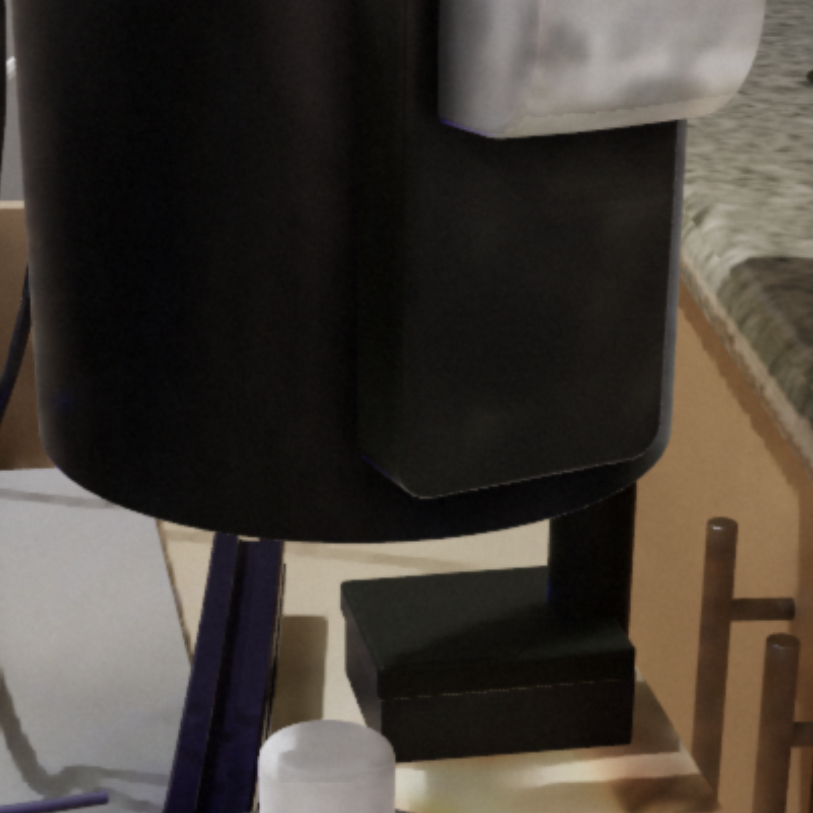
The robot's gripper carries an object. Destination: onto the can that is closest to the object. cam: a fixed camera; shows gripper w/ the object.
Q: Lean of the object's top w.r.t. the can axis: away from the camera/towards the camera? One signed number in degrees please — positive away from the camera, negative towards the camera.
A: -0.5
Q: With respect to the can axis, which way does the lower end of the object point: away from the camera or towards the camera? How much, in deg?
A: 0.5° away
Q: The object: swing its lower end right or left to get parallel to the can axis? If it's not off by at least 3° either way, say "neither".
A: neither
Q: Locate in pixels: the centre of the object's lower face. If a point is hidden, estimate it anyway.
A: [356, 419]
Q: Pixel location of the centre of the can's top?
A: [327, 745]
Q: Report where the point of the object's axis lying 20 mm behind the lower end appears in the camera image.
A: [356, 180]
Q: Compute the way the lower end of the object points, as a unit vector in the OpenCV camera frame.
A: [-0.02, 0.90, 0.44]
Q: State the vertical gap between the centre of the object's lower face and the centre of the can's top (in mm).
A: 30.4
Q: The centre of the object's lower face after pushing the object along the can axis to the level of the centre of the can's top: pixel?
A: [356, 747]
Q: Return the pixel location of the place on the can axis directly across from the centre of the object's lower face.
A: [325, 417]
